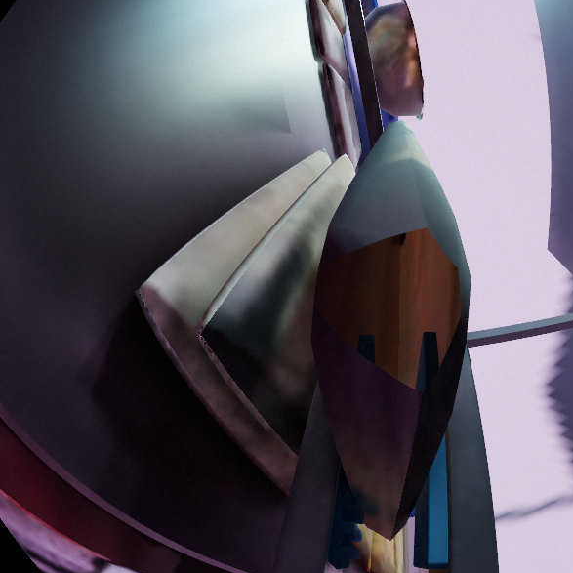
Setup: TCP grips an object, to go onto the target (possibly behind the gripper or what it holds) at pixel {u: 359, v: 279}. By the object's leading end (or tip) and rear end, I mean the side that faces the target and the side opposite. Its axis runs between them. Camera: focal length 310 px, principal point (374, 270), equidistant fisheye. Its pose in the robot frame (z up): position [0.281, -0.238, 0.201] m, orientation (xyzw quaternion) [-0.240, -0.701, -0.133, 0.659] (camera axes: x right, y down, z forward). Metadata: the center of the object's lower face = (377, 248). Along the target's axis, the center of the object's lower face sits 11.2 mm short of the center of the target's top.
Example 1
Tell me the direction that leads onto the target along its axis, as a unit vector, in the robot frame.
[0.00, 0.00, -1.00]
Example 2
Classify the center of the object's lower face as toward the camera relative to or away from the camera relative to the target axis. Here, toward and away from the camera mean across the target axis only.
Toward
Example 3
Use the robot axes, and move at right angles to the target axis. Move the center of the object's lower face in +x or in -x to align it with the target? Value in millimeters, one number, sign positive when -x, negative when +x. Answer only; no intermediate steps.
11.2
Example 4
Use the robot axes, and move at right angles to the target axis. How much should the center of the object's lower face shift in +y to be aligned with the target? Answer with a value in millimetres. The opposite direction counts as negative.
19.3
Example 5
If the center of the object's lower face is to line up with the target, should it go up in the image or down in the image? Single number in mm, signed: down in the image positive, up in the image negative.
11.4
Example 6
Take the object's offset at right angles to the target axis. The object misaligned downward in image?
No
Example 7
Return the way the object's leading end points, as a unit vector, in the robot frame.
[-0.06, -0.14, -0.99]
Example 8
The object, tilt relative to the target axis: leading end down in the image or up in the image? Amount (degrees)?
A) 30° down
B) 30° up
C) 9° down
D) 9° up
D
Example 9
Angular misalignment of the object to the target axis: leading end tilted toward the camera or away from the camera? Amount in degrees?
1° toward
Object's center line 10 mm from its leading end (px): (404, 248)
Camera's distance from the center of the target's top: 13.5 cm
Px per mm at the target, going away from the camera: 0.4
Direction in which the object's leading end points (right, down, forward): [-1.00, -0.02, 0.07]
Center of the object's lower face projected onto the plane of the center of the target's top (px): (347, 252)
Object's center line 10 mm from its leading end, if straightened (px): (403, 244)
